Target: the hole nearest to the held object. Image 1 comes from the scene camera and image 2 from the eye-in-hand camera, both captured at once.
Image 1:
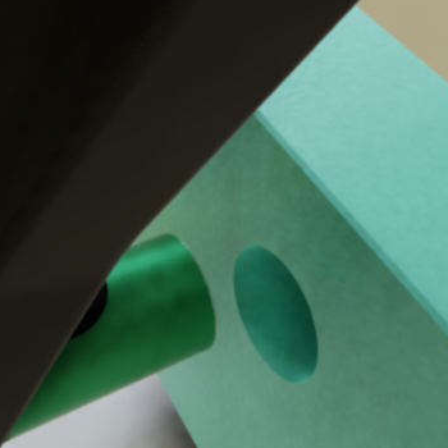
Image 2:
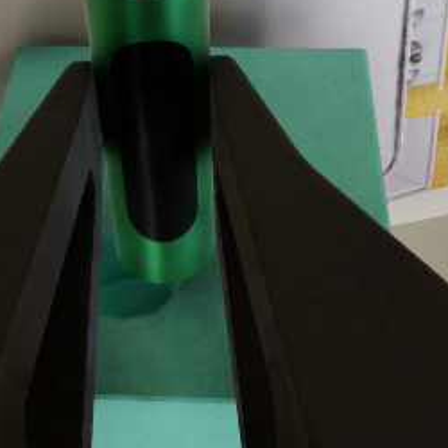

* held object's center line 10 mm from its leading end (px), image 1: (116, 318)
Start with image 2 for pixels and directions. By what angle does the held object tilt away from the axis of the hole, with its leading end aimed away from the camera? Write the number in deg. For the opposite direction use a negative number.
0
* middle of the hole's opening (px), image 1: (272, 314)
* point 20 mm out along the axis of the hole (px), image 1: (132, 376)
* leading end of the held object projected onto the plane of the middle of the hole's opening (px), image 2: (167, 278)
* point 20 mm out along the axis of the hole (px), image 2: (116, 193)
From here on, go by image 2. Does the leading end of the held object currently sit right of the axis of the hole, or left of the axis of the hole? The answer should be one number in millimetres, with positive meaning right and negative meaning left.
7.0
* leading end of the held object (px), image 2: (165, 246)
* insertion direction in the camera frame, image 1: [0.81, -0.29, 0.51]
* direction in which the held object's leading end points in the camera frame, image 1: [0.81, -0.29, 0.51]
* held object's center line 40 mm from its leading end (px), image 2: (151, 62)
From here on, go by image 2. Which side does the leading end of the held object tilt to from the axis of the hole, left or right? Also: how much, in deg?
0°
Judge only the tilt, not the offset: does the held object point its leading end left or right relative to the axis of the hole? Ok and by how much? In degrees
0°
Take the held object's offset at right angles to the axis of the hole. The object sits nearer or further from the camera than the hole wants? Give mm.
Nearer, 2.6 mm.
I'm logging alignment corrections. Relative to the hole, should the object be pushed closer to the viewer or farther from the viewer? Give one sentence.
It should be pushed farther from the viewer.
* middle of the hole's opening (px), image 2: (125, 269)
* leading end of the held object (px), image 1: (188, 290)
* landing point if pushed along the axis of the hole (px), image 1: (246, 268)
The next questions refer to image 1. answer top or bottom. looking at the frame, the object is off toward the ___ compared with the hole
top
